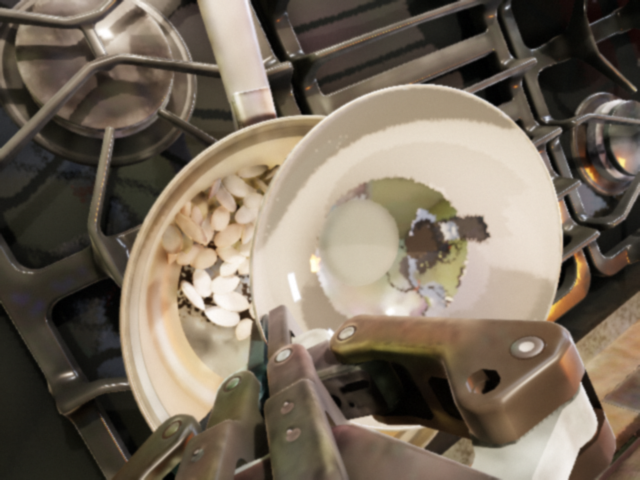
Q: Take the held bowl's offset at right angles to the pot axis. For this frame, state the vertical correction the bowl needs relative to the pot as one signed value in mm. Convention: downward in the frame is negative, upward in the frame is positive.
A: -31 mm

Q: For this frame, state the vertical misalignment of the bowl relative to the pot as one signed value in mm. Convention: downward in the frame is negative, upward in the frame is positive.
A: +31 mm

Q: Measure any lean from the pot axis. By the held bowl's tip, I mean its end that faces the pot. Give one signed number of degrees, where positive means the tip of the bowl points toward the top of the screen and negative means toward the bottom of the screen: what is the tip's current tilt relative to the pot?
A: 8.7

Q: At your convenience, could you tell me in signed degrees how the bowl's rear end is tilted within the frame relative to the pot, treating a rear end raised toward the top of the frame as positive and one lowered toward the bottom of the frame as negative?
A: -8.7°

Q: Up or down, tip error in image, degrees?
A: Up 8.7°

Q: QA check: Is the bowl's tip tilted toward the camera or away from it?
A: The tip is tilted 2.7° away from the camera.

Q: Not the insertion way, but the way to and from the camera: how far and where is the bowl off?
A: 8 mm too far from the camera

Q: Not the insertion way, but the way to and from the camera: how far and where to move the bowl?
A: 8 mm closer to the camera

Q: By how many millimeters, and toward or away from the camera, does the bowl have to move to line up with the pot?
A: 8 mm toward the camera.
